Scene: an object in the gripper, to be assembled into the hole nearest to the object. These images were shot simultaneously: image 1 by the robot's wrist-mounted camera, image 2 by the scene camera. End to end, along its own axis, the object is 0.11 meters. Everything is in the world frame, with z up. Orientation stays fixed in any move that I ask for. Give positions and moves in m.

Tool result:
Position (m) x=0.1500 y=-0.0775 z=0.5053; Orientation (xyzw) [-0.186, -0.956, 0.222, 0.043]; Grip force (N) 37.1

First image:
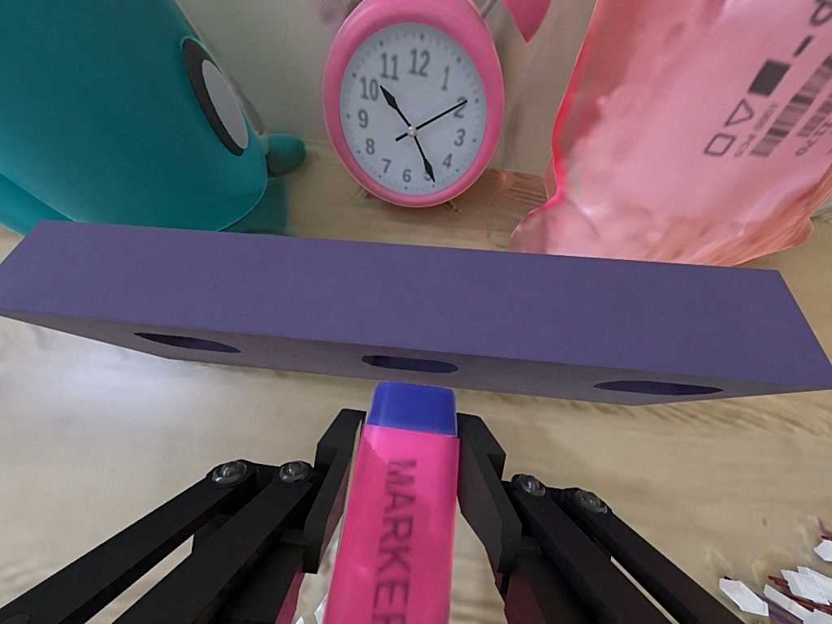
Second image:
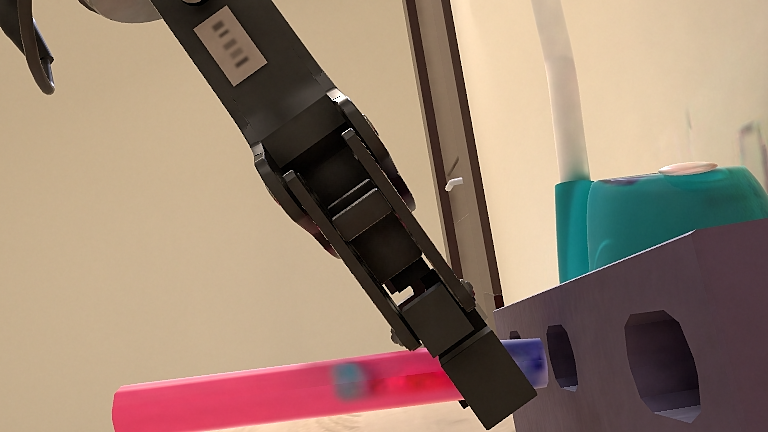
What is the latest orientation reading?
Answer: [-0.186, -0.956, 0.222, 0.043]

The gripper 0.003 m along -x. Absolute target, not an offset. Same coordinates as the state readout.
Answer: x=0.1470 y=-0.0775 z=0.5053
